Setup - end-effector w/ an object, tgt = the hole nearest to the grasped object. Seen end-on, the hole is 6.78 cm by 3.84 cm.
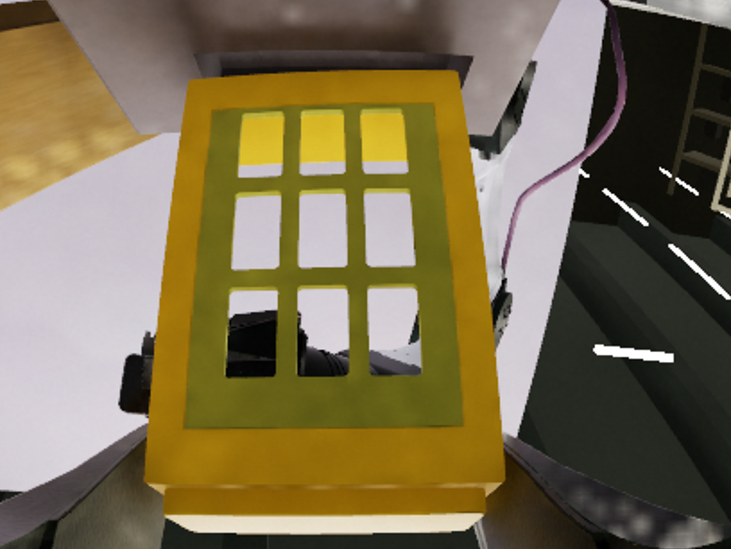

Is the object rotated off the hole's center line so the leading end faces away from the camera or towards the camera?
Away

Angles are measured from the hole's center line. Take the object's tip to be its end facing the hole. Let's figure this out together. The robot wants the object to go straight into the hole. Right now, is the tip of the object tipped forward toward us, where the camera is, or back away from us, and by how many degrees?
Back away from us, 15.1 degrees.

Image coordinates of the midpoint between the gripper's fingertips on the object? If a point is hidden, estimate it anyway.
[325, 421]

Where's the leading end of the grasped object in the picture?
[324, 117]

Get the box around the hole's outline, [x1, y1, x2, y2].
[191, 54, 473, 122]

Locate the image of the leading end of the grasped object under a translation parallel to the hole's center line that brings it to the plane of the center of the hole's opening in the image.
[325, 80]

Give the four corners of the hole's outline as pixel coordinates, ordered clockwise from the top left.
[191, 54], [473, 56], [450, 122], [218, 120]

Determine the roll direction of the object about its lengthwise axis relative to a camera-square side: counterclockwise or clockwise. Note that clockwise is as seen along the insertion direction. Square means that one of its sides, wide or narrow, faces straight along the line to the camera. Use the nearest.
Counterclockwise

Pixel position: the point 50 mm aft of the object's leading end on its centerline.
[324, 293]

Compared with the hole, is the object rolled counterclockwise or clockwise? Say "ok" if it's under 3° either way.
ok

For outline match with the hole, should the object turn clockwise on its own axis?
Yes

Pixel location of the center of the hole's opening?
[333, 87]

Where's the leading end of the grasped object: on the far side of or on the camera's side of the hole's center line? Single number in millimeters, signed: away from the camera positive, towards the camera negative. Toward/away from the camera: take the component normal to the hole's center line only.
-4

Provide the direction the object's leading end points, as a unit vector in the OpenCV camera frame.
[0.01, -0.95, 0.31]
